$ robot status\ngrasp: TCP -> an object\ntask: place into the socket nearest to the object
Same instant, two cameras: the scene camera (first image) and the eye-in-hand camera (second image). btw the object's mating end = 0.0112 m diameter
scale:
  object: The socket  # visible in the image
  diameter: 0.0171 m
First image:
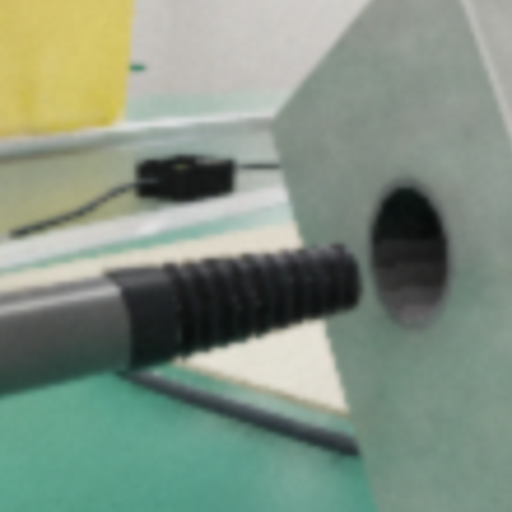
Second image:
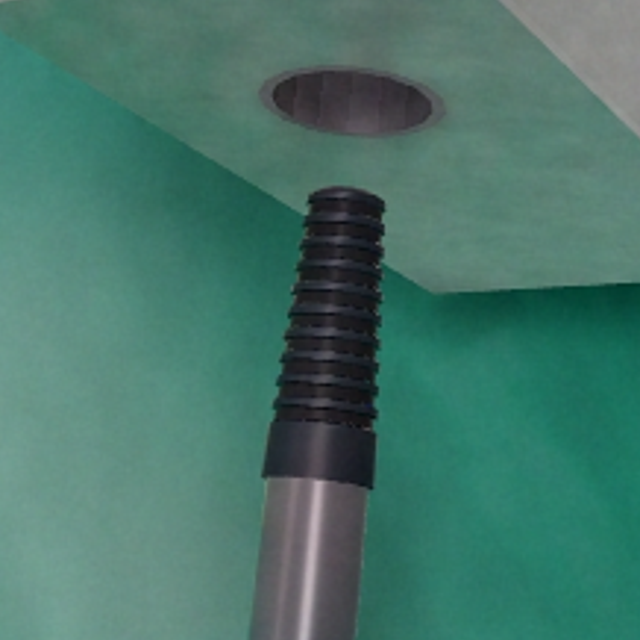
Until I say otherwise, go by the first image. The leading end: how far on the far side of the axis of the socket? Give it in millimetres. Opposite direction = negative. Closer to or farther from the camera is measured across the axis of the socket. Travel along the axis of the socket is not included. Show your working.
The first image: leading end at (348,276), socket at (408,254)
The second image: leading end at (347,193), socket at (352,103)
Let g be the gap along the axis, d the offset away from the first image's camera, and s the offset downward in the first image
s ≈ 2.0 mm
In the first image it looks 7.6 mm out along the axis: 0.82 g + 0.57 d - 0.01 s = 7.6
In the second image it looks 0.5 mm across the axis (right is positive): -0.98 d + 0.21 s = 0.5
Solving: g = 9.3 mm, d = -0.1 mm
Answer: -0.1

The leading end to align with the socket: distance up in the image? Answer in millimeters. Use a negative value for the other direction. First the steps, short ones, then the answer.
Leading end at (348,276), socket at (408,254)
Gap along the axis ≈ 9.3 mm
Pushed straight in, it lands at (410,270)
Its miss has a component of 16.0 px down in the image
Scale that way ≈ 7.81 px/mm
Offset = 16.0 / 7.81 = 2.0 mm
Answer: 2.0

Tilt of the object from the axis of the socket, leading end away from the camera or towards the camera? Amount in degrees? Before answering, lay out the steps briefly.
If it were straight, the object would be seen about 59° from end-on
It's seen about 60° from end-on
Its rear end leans 60 - 59 = 1° away from the camera, so its leading end points towards the camera
Answer: towards, 1°

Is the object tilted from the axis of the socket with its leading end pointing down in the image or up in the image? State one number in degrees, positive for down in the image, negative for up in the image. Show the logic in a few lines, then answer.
Leading end at (348,276)
30 mm back along its center line: (122,321)
If it were straight, that would be at (120,299)
The difference has a component of 21.3 px down in the image
At about 9.07 px/mm, that's 21.3 / 9.07 = 2.3 mm
Its rear end leans asin(2.3 / 30) = 4° that way, so its leading end points up in the image
Answer: -4
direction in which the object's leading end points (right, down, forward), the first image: [0.80, -0.16, 0.58]
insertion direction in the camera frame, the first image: [0.80, -0.08, 0.59]
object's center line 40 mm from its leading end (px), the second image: (308,570)
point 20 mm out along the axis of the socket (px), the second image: (332,284)
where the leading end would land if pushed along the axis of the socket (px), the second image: (356,110)

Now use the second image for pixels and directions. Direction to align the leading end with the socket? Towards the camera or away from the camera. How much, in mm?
towards, 2.0 mm

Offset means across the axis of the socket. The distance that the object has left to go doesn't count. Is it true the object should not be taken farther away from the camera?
Yes
